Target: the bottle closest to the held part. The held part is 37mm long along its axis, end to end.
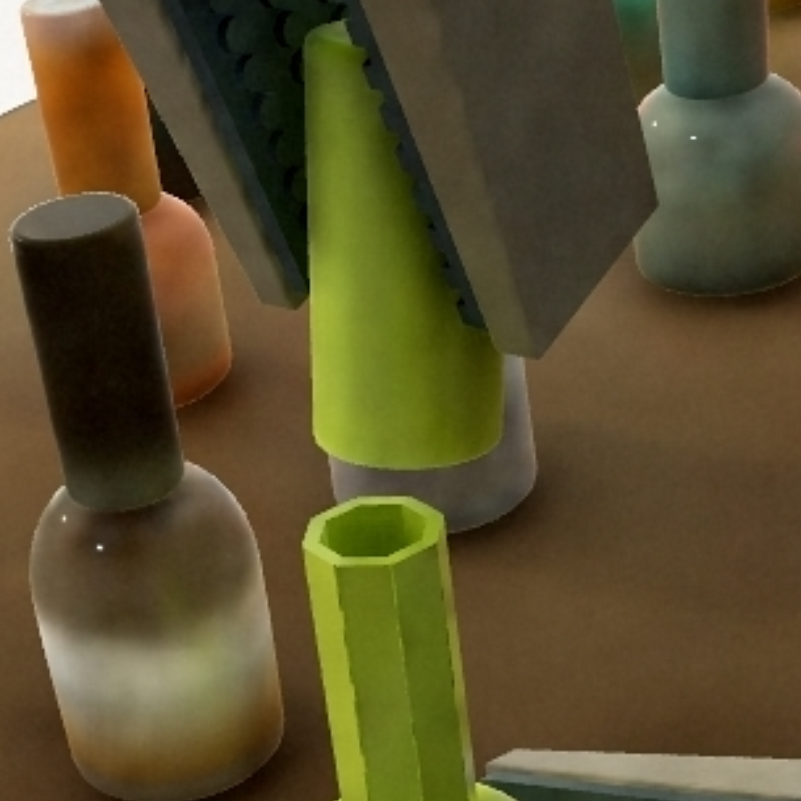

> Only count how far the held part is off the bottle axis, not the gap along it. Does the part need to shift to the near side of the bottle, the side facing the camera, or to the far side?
near
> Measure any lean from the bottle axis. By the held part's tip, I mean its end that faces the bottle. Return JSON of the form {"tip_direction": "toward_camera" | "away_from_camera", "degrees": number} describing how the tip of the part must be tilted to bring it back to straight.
{"tip_direction": "away_from_camera", "degrees": 8}
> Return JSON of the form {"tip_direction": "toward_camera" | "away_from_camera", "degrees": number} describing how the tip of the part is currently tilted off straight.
{"tip_direction": "toward_camera", "degrees": 8}
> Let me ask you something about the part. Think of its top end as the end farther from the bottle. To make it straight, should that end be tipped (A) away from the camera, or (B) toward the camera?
B
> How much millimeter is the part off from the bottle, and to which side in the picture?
4.2 mm to the right
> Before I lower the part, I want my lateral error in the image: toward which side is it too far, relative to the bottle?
The right.
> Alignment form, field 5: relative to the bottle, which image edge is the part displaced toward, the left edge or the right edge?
Right edge
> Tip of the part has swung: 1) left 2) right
1
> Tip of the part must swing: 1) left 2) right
2
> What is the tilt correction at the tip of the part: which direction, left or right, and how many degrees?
Right, 7°
